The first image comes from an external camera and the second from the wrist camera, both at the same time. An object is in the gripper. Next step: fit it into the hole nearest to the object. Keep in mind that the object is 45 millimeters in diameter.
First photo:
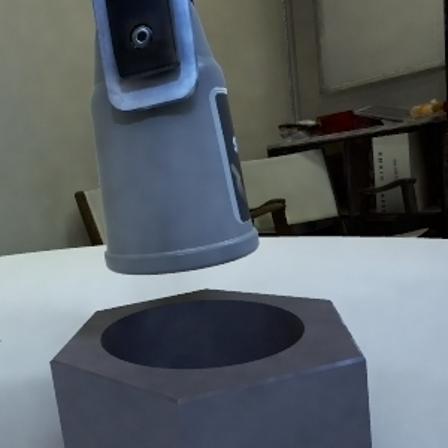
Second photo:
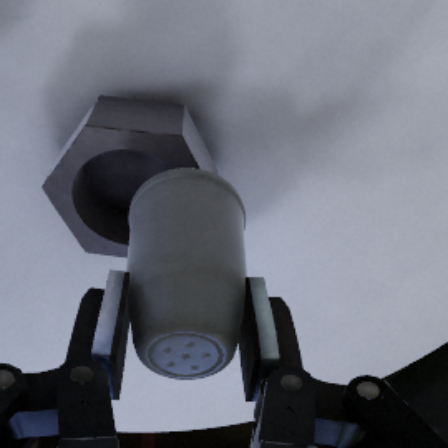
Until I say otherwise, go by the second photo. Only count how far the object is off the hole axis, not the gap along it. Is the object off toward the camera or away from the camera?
toward the camera

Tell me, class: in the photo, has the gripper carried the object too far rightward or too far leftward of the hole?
It has carried it too far rightward.

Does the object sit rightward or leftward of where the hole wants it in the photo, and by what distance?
Rightward, 24 mm

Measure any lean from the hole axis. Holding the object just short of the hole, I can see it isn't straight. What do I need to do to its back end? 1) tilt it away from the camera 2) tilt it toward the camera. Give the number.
1

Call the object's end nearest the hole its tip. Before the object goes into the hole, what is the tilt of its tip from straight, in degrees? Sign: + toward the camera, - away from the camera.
-2°

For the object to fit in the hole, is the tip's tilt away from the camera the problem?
Yes
